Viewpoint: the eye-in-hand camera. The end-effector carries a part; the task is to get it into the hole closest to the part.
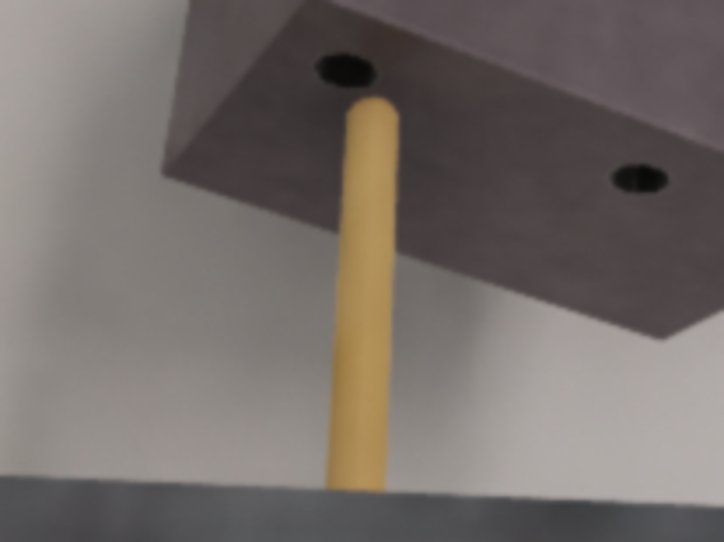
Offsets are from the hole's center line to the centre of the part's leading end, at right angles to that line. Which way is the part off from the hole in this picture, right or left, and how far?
Right, 3.0 mm
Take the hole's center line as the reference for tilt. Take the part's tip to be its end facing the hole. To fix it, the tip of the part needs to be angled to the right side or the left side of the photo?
It needs to be angled to the right side.
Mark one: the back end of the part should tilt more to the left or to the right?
left
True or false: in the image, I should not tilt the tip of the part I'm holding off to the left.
True
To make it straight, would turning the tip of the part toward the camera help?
Yes
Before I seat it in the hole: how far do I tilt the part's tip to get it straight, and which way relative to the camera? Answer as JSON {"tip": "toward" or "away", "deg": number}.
{"tip": "toward", "deg": 6}
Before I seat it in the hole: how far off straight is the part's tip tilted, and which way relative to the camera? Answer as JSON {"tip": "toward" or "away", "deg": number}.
{"tip": "away", "deg": 6}
